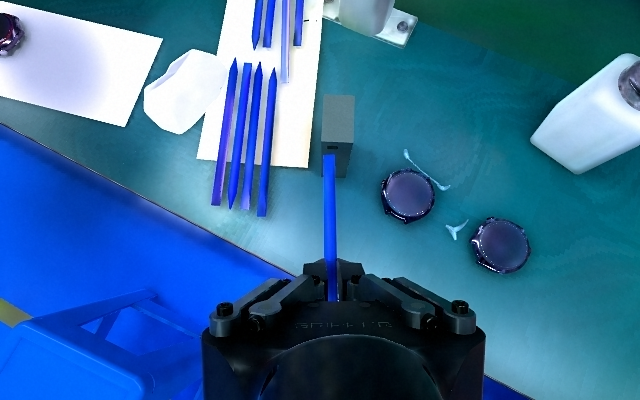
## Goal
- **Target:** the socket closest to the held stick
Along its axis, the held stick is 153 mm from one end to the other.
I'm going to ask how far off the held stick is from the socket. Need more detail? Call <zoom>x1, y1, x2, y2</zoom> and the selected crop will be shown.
<zoom>280, 110, 380, 210</zoom>
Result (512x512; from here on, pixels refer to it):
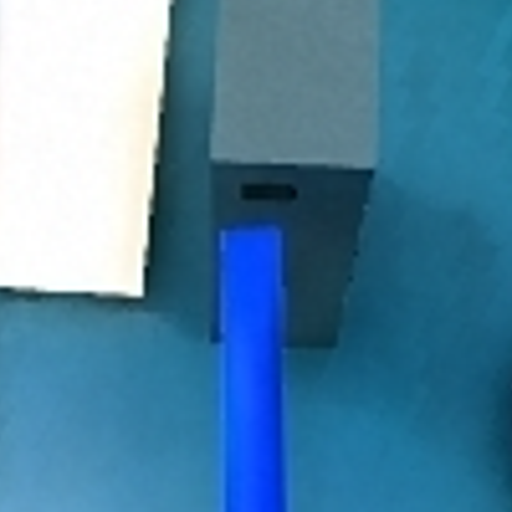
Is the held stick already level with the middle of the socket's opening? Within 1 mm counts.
no
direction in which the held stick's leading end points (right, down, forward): [0.00, -0.94, 0.33]
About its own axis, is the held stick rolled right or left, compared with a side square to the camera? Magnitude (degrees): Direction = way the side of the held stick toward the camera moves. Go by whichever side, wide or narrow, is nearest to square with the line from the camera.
Can't tell exactly from this view: somewhere between 36 degrees left and 4 degrees right. A closer look or another angle would help.
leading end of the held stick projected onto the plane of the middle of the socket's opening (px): (253, 174)
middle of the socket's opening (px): (265, 192)
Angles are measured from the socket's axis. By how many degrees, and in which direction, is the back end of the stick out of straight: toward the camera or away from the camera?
5°, toward the camera
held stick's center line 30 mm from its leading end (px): (254, 430)
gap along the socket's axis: 8.4 mm
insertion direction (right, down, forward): [0.05, -0.97, 0.26]
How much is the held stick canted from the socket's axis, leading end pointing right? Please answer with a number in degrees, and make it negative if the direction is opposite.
-3
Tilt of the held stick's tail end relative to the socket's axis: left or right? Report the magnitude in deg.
right, 3 degrees
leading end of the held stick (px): (251, 229)
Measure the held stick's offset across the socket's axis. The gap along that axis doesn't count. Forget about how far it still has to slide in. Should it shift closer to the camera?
No
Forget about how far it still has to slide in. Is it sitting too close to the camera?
Yes
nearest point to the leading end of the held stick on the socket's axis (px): (263, 246)
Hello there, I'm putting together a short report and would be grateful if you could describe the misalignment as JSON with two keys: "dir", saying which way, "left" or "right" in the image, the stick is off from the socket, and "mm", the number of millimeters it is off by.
{"dir": "left", "mm": 1.8}
